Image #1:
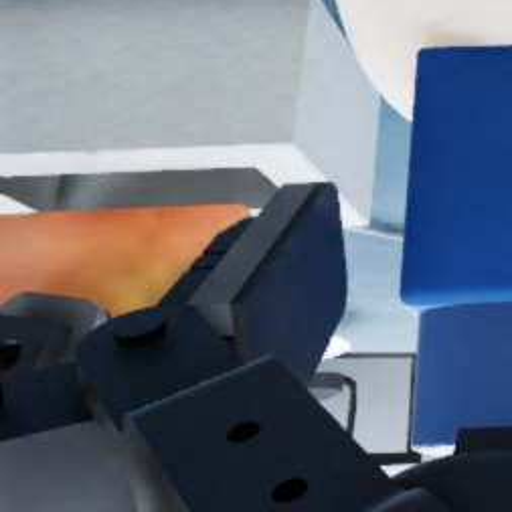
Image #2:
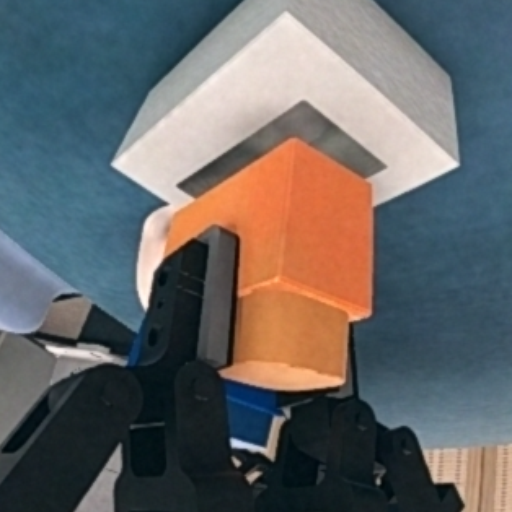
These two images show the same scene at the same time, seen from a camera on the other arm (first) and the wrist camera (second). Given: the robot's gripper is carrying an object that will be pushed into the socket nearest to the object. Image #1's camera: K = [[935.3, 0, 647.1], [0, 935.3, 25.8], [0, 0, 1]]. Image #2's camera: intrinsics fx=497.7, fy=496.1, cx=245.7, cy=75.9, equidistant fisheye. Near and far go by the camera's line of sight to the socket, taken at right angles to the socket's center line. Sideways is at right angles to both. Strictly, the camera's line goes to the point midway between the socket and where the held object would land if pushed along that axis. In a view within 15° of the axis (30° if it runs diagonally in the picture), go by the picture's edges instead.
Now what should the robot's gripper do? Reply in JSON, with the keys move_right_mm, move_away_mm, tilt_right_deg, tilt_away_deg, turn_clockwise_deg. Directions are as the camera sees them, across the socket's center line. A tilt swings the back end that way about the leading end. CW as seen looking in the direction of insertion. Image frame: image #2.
{"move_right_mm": 0.5, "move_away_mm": 0.2, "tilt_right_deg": -5, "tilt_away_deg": -3, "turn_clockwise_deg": 1}
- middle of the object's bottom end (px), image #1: (140, 232)
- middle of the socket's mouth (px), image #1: (146, 193)
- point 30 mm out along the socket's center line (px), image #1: (122, 315)
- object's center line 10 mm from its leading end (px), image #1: (130, 271)
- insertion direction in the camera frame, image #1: [-0.05, -0.89, 0.45]
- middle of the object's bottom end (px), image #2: (264, 202)
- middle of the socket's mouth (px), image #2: (272, 179)
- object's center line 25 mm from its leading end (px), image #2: (253, 275)
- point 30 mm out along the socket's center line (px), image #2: (251, 258)
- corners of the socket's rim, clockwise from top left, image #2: (174, 185), (303, 98), (388, 167), (249, 234)
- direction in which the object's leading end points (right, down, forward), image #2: [0.14, -0.69, 0.71]
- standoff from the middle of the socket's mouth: 9.7 mm
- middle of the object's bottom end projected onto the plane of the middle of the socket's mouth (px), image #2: (270, 178)
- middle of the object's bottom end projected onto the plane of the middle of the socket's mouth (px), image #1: (148, 194)
